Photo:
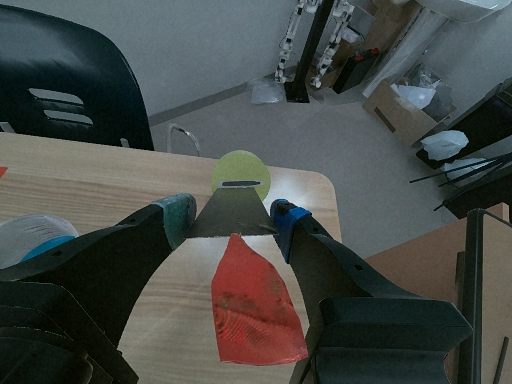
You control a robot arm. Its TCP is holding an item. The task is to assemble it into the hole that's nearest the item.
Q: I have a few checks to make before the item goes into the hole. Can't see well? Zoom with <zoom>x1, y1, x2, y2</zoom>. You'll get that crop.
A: <zoom>170, 160, 320, 310</zoom>
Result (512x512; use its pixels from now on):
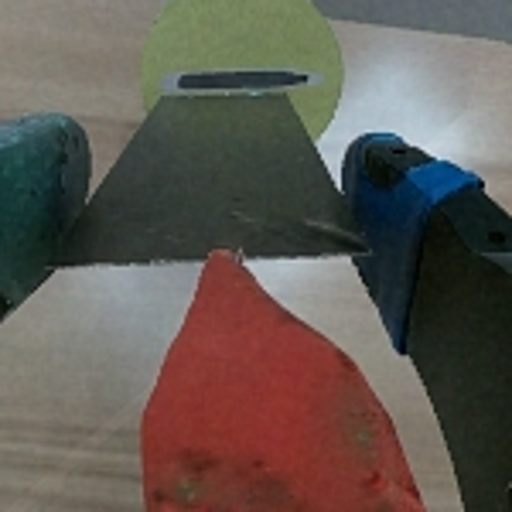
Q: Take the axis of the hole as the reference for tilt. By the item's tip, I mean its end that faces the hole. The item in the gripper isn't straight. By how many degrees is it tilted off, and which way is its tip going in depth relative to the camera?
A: 8°, tip away from the camera
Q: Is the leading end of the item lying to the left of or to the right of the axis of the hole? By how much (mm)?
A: left, 8 mm
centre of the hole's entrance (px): (243, 79)
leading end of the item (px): (223, 95)
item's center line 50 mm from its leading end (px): (226, 120)
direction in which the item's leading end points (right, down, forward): [-0.11, -0.16, 0.98]
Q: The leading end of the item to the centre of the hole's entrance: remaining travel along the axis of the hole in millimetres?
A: Unclear at this size: probably 14 to 41 mm. A closer look would settle it.
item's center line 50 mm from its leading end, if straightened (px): (226, 144)
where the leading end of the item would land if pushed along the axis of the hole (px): (223, 80)
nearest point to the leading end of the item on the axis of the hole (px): (245, 94)
